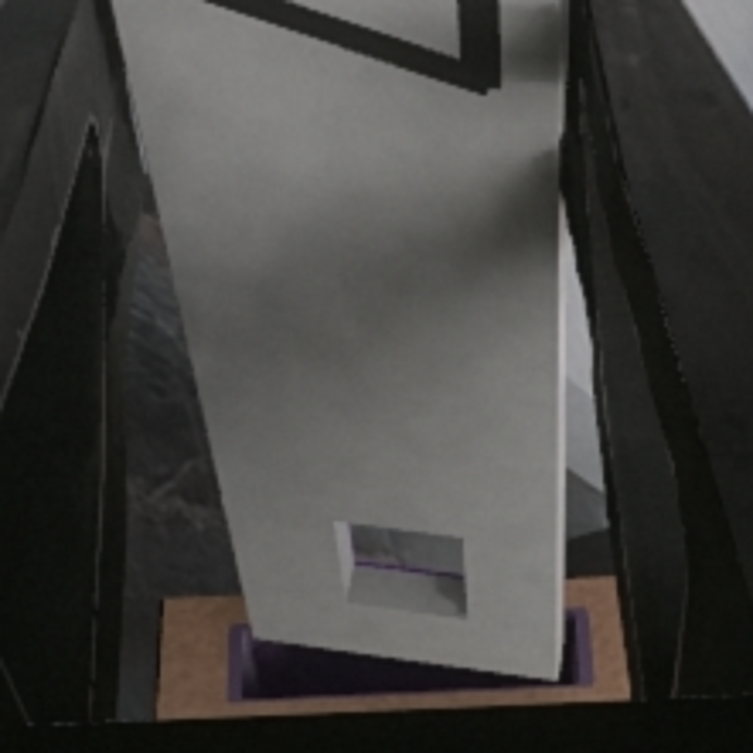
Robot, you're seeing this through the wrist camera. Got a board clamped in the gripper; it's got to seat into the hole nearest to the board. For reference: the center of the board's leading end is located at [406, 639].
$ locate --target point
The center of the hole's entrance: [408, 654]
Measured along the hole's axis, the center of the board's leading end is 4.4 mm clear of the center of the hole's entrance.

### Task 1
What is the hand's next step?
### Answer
Roll the board 11° counterclockwise, as seen from its rear end. Then guide it straight in.
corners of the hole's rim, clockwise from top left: [242, 626], [574, 610], [580, 684], [240, 699]
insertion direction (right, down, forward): [0.08, 0.67, 0.73]
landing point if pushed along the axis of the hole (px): [409, 656]
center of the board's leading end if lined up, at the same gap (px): [406, 637]
